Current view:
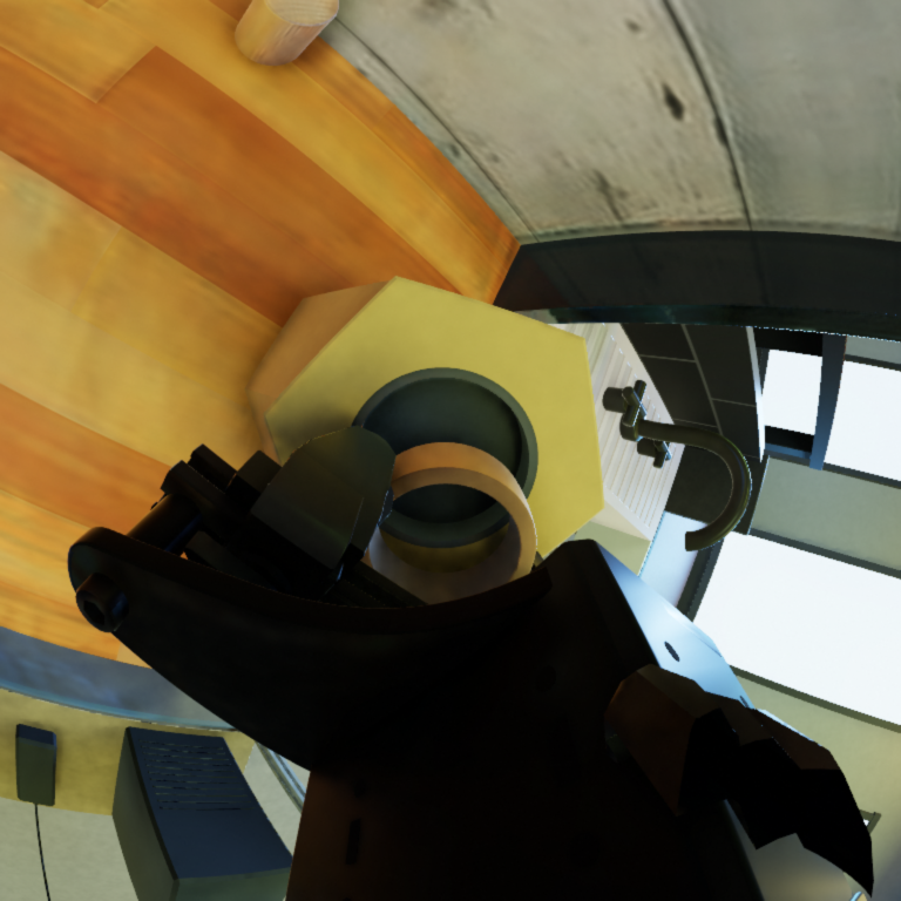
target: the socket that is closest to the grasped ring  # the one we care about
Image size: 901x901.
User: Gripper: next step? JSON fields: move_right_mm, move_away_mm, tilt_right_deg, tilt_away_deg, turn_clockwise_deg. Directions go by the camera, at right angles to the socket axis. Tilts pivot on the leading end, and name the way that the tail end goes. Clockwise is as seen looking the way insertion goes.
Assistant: {"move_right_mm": 0.3, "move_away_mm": -13.4, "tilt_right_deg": 1, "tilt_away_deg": 0, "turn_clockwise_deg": 0}

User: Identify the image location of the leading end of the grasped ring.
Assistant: (443, 519)

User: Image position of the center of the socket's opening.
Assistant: (441, 465)

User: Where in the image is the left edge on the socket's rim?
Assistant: (354, 469)

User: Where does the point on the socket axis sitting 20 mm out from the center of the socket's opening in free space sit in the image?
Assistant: (444, 503)

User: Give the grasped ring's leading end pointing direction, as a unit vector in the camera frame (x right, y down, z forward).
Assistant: [-0.03, -0.35, 0.94]

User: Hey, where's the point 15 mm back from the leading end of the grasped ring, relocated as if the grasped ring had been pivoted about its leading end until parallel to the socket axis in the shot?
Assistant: (445, 552)

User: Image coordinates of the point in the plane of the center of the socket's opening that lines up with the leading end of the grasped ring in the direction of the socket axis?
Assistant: (443, 514)
